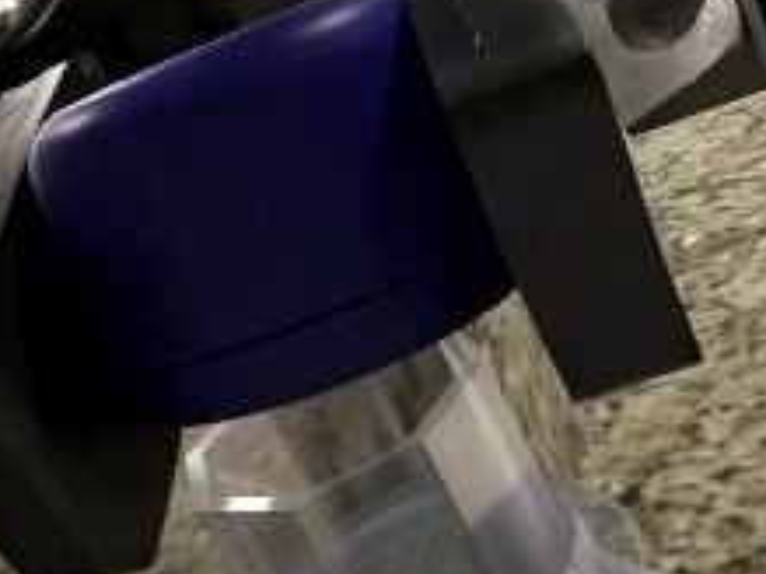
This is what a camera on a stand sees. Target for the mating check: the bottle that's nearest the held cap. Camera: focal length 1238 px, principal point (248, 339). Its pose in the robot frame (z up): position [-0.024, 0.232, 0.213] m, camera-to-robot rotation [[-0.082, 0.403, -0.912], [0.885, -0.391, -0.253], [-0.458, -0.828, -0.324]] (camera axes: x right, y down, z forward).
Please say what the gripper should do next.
Swing the held cap's top 6° to the left and 8° nearer to the camera, pivoting on its lower end. Move the held cap 3 mm to the left and 1 mm further from the camera. Then slide it straight on.
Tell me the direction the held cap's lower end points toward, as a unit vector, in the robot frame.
[0.15, -0.07, -0.99]
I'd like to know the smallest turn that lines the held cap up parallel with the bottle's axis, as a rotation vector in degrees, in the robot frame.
[4, 9, 0]
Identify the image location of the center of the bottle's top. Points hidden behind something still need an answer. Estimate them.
(326, 410)
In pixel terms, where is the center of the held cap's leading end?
(331, 330)
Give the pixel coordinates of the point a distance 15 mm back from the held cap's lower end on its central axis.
(248, 126)
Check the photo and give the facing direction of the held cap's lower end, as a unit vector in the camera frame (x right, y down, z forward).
[0.38, 0.90, 0.20]
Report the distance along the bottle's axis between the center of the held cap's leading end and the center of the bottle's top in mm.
6 mm
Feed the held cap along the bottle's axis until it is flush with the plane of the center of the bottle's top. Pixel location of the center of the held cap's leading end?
(367, 398)
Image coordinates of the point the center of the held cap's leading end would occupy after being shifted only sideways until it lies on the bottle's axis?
(290, 344)
